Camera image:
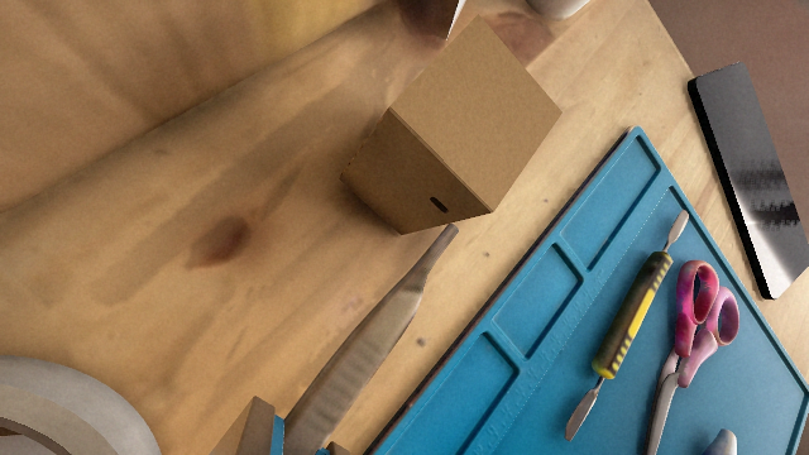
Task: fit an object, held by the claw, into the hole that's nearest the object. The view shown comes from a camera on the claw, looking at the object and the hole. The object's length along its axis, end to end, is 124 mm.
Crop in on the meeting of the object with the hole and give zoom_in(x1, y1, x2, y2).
zoom_in(370, 170, 530, 330)
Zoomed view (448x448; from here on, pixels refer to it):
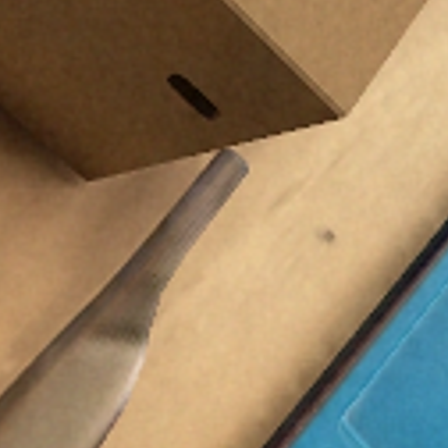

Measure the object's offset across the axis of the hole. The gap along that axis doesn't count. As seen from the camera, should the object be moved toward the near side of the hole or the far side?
far
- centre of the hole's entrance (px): [194, 97]
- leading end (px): [238, 154]
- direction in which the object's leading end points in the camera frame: [0.60, -0.77, 0.19]

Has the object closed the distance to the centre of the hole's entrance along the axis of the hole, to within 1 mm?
no
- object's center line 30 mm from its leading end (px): [45, 413]
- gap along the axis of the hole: 3.7 mm

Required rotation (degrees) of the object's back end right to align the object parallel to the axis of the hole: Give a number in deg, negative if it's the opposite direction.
0

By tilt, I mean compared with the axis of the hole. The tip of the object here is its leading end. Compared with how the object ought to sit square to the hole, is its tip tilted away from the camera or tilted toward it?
Toward it
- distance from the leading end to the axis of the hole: 7.7 mm
